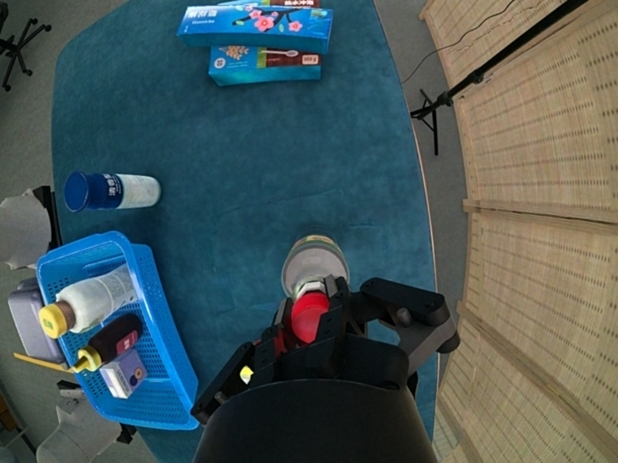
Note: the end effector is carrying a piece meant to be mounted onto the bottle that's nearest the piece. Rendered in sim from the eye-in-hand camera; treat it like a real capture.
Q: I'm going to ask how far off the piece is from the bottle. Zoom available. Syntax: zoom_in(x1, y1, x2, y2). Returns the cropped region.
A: zoom_in(260, 250, 360, 350)
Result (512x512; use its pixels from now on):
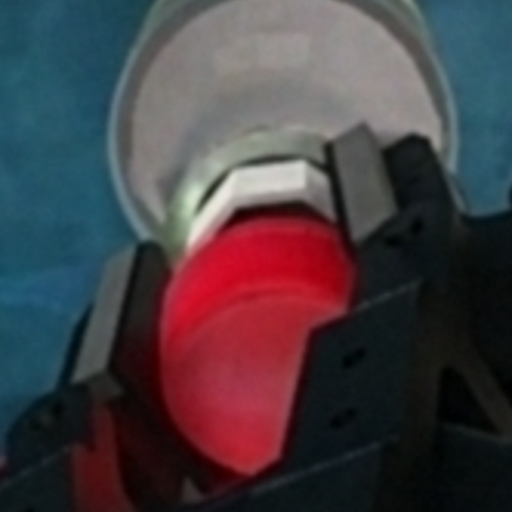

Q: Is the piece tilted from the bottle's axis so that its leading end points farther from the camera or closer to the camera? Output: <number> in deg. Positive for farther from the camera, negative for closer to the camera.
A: -6

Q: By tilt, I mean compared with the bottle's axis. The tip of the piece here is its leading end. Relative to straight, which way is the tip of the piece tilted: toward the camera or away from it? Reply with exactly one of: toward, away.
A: toward
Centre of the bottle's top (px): (280, 275)
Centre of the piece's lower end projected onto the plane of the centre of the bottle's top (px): (281, 308)
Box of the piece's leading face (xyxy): [163, 217, 399, 421]

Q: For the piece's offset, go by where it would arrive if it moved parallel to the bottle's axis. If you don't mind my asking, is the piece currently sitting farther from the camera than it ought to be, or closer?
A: farther

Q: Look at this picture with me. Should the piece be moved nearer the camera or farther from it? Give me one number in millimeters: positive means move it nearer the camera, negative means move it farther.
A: +5 mm
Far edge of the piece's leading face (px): (278, 421)
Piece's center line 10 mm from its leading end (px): (281, 362)
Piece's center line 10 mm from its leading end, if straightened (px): (280, 355)
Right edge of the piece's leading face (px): (399, 323)
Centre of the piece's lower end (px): (281, 323)
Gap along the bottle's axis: 5 mm
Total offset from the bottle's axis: 5 mm
